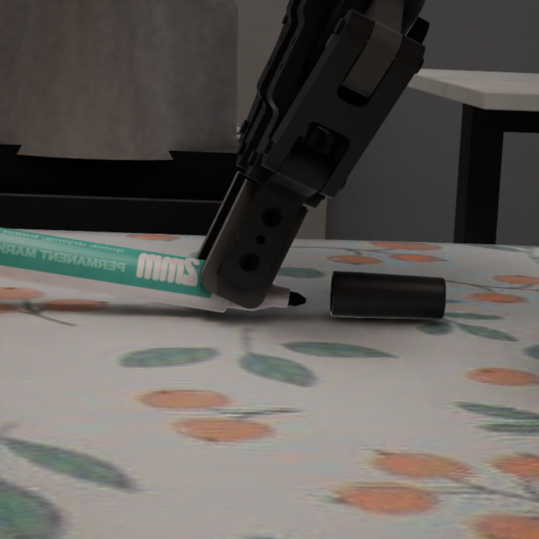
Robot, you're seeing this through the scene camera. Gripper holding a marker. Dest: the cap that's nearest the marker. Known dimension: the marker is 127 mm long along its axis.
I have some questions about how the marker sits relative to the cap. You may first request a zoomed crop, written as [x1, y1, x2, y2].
[250, 260, 360, 370]
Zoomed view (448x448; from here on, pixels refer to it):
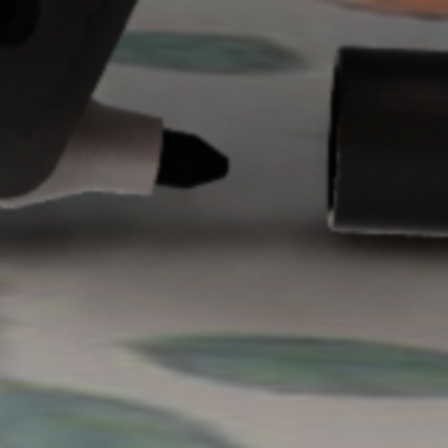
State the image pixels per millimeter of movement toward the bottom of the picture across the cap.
12.2
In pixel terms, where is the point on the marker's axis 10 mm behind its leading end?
[107, 148]
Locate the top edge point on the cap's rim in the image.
[337, 59]
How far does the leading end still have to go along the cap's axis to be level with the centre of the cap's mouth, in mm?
8.7 mm
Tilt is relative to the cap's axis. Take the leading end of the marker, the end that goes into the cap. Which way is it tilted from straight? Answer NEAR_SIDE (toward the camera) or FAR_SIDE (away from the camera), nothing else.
FAR_SIDE
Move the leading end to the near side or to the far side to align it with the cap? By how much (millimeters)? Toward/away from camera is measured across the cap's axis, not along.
Unclear from this view: somewhere between 7.0 mm to the near side and 10.0 mm to the far side. A closer look or another angle would help.
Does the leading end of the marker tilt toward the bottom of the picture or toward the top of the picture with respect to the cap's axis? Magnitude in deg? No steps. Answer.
6.5 degrees down
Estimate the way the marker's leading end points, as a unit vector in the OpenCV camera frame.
[0.98, 0.16, 0.11]
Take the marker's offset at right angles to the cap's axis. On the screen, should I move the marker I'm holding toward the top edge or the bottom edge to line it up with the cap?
top
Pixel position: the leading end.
[227, 167]
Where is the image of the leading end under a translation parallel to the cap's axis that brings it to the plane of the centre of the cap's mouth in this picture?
[333, 172]
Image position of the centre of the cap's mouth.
[333, 138]
